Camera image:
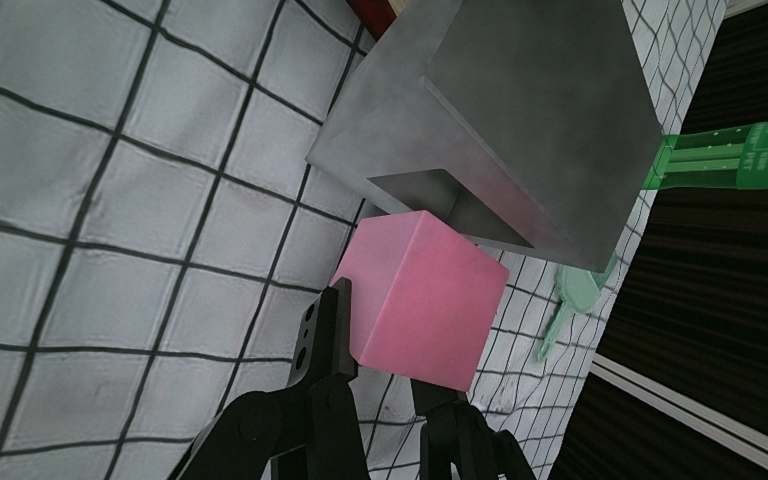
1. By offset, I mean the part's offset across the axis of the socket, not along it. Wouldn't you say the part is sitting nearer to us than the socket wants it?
No
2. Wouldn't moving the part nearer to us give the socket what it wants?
Yes
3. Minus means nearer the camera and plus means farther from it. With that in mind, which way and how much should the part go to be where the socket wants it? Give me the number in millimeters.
-12 mm
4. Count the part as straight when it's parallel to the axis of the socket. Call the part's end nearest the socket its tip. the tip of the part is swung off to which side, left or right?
left
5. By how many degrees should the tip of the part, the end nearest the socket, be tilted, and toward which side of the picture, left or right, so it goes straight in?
4° to the right
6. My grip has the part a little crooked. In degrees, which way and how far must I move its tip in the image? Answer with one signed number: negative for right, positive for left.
-4°
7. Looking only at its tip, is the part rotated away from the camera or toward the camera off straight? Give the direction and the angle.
Away from the camera, 8°
